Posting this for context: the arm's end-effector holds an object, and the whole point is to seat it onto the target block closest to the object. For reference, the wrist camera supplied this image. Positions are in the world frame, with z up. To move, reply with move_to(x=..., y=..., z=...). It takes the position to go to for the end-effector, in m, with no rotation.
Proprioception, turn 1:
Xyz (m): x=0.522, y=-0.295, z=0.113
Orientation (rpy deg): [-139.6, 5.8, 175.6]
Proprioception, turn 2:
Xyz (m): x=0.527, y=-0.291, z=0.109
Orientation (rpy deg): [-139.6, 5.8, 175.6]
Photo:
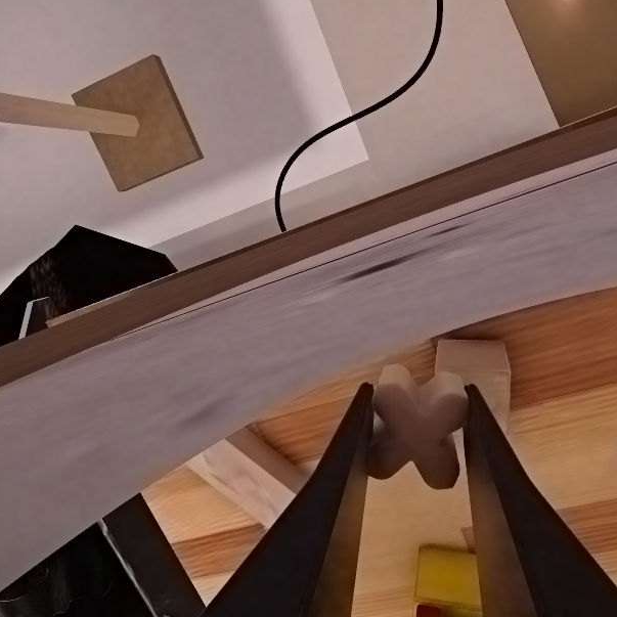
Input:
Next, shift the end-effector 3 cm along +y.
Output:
move_to(x=0.527, y=-0.261, z=0.109)
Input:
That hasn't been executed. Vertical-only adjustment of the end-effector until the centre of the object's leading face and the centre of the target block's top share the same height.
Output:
move_to(x=0.527, y=-0.291, z=0.074)
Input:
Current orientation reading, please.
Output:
[-139.6, 5.8, 175.6]
